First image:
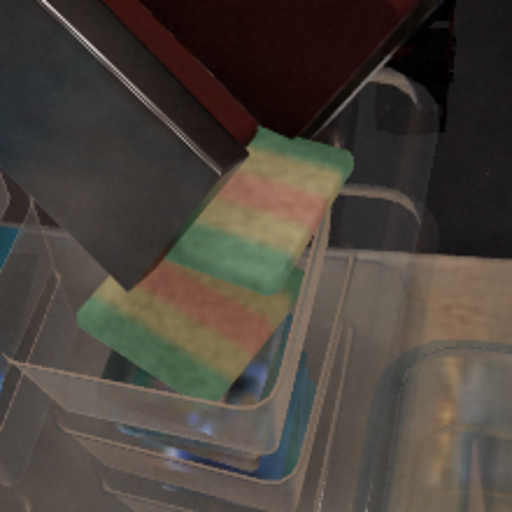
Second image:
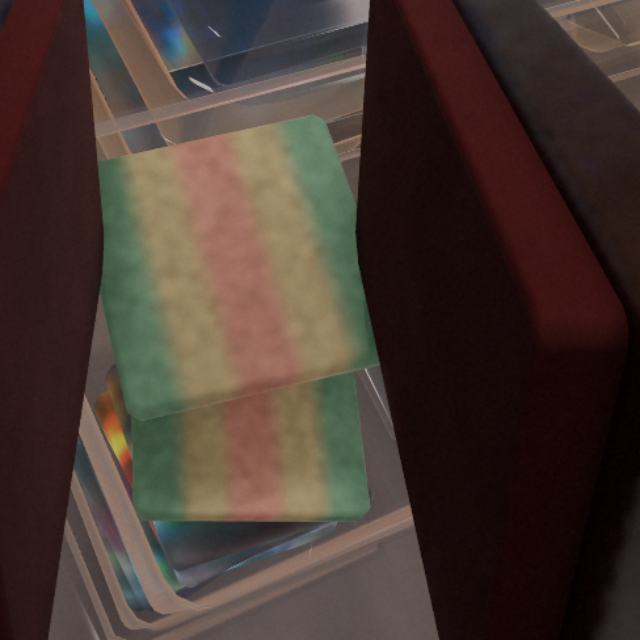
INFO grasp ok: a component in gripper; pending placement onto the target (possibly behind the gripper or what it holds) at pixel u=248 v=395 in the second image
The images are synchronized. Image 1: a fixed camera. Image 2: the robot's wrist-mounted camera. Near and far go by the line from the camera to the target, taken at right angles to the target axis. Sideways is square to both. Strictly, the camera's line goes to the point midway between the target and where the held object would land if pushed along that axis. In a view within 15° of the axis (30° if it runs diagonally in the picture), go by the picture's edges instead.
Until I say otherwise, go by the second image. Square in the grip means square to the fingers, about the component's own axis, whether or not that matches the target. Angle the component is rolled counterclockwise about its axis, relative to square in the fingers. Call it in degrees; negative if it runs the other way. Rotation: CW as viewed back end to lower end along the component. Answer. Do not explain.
13

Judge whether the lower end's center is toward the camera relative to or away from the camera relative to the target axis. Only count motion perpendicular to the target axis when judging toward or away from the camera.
away

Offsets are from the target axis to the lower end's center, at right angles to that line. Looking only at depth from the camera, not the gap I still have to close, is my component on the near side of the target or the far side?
It's on the far side.

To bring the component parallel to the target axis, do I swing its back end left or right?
right

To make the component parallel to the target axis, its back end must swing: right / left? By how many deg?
right, 11°

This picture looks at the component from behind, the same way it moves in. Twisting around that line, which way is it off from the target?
Counterclockwise.
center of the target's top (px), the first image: (187, 294)
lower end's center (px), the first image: (219, 201)
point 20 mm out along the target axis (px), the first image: (152, 193)
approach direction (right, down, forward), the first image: [0.29, 0.56, 0.78]
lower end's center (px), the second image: (232, 267)
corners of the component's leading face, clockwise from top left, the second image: (76, 182), (320, 129), (405, 362), (130, 426)
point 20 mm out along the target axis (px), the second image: (310, 302)
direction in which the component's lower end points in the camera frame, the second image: [0.04, 0.48, 0.88]
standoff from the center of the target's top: 16.1 mm
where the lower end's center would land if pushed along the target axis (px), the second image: (194, 346)
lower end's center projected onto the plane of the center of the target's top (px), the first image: (240, 282)
